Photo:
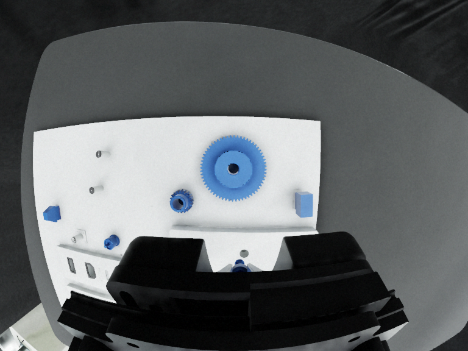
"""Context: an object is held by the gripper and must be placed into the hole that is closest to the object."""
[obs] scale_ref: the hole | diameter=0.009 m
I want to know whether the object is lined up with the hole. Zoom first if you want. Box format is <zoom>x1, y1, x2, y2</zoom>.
<zoom>200, 210, 300, 310</zoom>
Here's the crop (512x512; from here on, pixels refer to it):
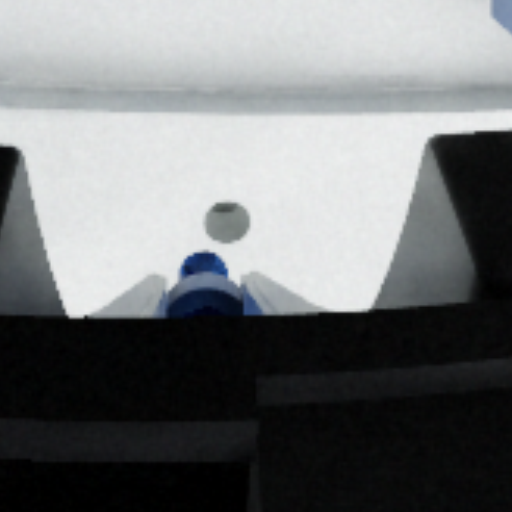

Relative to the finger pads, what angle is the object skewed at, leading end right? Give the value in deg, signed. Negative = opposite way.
0

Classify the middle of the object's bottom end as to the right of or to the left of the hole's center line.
left

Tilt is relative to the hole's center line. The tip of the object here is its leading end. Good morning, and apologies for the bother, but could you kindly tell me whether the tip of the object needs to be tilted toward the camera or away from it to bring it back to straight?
Toward

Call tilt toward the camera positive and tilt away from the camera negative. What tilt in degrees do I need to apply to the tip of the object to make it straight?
+11°

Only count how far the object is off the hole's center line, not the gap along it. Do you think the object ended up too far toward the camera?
Yes
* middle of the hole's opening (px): x=227, y=222
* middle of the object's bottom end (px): x=203, y=272
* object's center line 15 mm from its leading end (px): x=205, y=300
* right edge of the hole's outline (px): x=250, y=220
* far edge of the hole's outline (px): x=228, y=243
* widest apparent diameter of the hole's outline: 47 px
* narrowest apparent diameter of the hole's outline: 41 px
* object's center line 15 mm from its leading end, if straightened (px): x=204, y=316
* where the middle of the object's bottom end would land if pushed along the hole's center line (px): x=200, y=209
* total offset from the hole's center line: 6 mm
